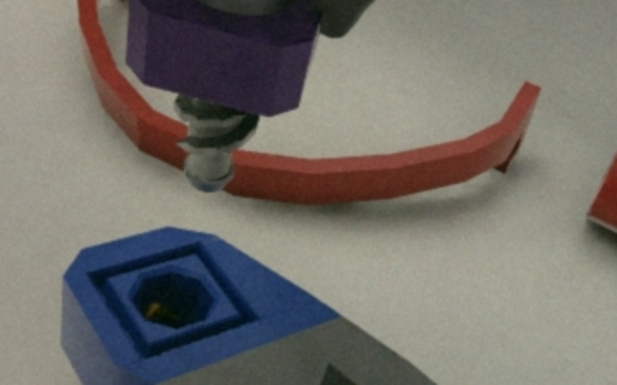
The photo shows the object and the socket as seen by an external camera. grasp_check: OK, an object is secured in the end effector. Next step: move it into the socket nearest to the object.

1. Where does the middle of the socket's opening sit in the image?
(174,296)
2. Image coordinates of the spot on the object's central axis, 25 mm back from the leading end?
(228,40)
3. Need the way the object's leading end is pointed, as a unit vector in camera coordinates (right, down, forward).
[-0.25, 0.68, 0.69]
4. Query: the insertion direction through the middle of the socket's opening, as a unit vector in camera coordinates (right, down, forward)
[-0.24, 0.77, 0.59]
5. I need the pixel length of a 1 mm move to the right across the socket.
6.4
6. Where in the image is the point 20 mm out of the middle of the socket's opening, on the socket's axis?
(186,199)
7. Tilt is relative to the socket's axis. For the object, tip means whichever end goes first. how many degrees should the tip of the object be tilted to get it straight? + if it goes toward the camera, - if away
+7°
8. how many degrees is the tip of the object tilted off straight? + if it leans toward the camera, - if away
-7°
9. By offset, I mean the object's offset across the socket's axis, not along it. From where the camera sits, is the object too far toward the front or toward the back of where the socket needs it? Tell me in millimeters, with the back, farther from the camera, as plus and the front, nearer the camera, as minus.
-2.8 mm
